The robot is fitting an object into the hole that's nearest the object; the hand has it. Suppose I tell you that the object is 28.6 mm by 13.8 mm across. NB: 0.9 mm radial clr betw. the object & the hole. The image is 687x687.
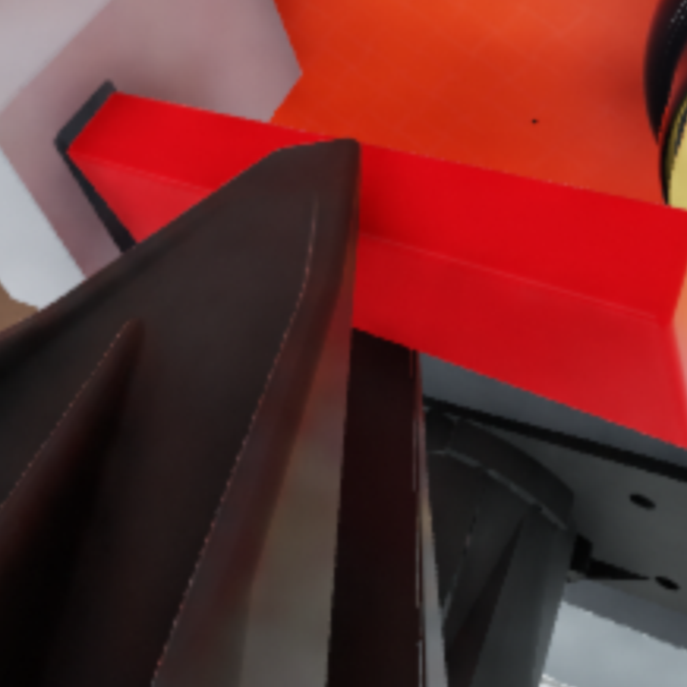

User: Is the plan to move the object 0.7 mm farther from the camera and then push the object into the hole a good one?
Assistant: Not yet. That move goes the wrong way. Tilt the object's tail end 3° up in the image and 3° farther from the camera, pivoting on its leading end. Turn it 6° clockwise, as seen from its tail end. Shift the object 0.7 mm closer to the camera. Then guide it straight in.
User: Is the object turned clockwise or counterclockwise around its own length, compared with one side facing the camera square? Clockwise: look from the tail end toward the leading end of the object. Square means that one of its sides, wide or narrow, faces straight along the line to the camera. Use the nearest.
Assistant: clockwise
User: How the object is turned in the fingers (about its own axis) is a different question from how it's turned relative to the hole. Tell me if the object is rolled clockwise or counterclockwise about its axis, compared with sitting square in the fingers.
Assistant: counterclockwise
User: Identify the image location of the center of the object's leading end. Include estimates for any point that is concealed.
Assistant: (128,172)
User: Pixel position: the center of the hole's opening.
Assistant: (118,172)
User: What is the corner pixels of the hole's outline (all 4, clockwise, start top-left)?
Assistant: (109,76), (175,199), (128,264), (51,140)
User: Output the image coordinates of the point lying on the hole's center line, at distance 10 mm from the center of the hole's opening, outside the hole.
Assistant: (162,180)
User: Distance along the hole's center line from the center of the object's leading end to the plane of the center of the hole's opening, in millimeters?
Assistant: 1.6 mm
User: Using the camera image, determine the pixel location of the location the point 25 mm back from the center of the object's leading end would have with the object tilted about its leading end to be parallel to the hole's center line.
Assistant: (245,195)
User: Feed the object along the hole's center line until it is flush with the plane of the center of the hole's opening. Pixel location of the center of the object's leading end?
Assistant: (121,171)
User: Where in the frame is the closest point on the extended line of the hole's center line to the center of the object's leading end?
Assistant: (125,173)
